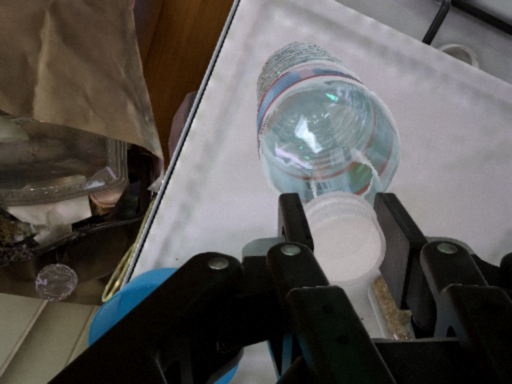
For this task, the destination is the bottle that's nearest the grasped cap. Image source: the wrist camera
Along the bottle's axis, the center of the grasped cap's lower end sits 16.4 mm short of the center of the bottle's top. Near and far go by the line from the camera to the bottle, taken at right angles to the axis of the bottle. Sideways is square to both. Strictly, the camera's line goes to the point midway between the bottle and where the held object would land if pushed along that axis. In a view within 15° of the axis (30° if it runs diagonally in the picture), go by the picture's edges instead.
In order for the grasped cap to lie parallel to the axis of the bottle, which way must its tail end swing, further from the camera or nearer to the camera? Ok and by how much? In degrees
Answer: 2 degrees nearer
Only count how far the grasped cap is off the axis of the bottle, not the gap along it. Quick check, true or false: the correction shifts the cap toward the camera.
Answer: True
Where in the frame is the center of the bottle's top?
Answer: [349, 193]
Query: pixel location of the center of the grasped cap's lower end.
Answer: [335, 229]
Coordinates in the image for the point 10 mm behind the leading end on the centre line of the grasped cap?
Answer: [341, 244]
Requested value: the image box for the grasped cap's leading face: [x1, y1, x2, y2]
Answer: [293, 191, 377, 265]
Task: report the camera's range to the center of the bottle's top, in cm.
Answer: 18.5 cm
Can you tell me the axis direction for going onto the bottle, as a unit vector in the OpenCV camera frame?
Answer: [-0.01, -0.39, 0.92]
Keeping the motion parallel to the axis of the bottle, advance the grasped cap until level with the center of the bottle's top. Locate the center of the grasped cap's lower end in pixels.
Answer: [328, 209]
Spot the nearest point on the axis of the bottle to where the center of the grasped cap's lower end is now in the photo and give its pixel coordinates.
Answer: [358, 212]
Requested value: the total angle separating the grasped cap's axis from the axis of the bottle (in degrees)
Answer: 2
